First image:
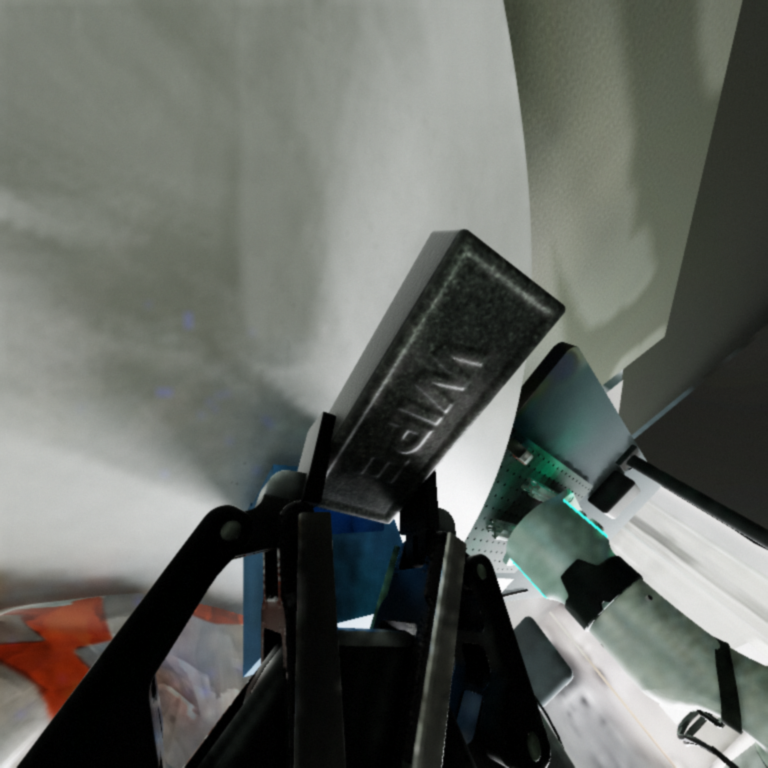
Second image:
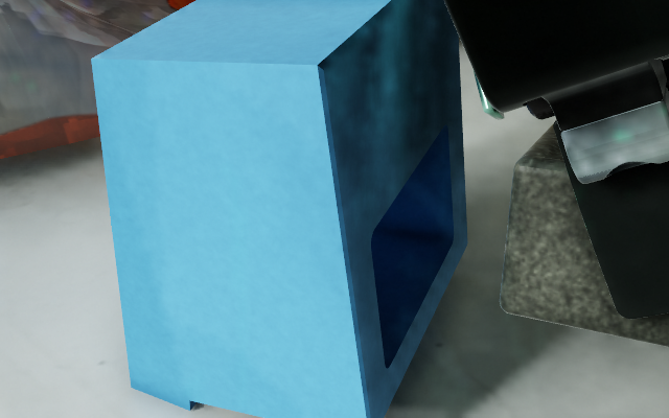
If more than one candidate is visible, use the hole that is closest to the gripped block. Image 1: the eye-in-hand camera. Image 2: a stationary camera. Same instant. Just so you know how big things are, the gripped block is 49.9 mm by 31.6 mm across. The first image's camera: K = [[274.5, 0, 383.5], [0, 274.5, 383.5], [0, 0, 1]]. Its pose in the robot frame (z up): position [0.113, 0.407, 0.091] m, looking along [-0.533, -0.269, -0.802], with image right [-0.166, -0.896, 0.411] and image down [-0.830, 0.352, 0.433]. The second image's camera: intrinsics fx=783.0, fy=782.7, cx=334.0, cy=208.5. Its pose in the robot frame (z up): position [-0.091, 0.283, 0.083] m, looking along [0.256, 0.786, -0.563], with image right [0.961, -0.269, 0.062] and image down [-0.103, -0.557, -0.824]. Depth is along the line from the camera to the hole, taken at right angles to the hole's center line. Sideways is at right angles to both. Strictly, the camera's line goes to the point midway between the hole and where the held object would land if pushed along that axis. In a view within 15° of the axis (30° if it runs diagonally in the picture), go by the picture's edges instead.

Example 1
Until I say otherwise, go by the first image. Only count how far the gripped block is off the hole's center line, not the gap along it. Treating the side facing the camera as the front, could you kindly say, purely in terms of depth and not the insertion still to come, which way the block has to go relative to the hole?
Toward the back

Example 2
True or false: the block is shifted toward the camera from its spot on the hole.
True

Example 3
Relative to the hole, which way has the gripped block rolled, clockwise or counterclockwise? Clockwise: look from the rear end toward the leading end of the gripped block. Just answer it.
clockwise

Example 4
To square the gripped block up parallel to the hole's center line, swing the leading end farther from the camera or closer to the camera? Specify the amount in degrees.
farther, 3.3°

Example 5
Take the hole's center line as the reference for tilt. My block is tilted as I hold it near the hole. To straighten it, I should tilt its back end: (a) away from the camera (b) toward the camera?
b

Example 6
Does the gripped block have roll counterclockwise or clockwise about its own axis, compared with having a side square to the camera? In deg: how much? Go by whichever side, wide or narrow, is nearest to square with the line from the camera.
counterclockwise, 28.1°
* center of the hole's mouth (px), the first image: [341, 504]
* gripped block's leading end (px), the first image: [345, 489]
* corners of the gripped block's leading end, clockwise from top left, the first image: [303, 455], [381, 479], [389, 526], [295, 503]
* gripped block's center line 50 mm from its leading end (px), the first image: [393, 418]
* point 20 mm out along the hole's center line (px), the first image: [357, 484]
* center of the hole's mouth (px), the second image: [418, 238]
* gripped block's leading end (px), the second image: [529, 204]
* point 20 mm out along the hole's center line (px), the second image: [509, 249]
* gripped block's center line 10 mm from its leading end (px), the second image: [577, 211]
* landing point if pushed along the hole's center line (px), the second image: [431, 194]
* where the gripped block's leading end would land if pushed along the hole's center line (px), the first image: [327, 513]

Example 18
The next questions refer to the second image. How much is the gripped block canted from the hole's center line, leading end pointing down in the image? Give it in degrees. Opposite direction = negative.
-3.5

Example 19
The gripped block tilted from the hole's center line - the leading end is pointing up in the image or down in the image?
up
